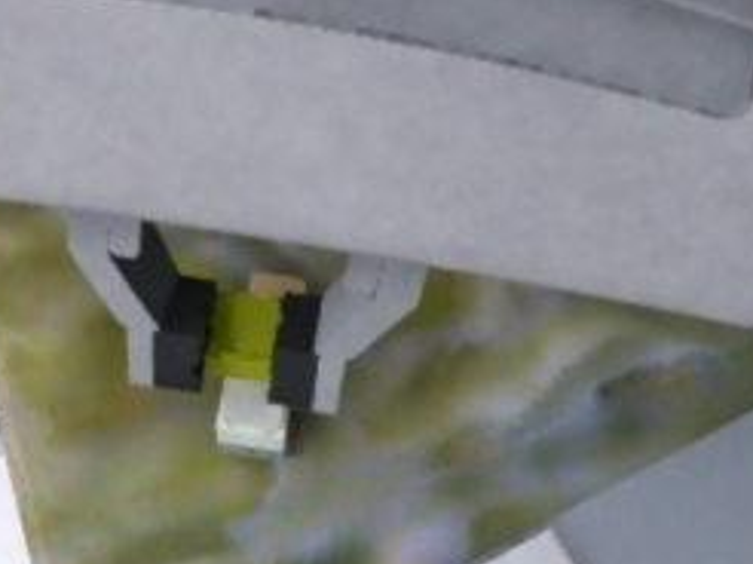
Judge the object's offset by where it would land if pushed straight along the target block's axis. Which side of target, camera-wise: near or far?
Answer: Far.

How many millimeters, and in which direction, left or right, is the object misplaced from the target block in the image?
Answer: 2.8 mm, left

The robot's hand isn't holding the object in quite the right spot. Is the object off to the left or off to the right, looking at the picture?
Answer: It's off to the left.
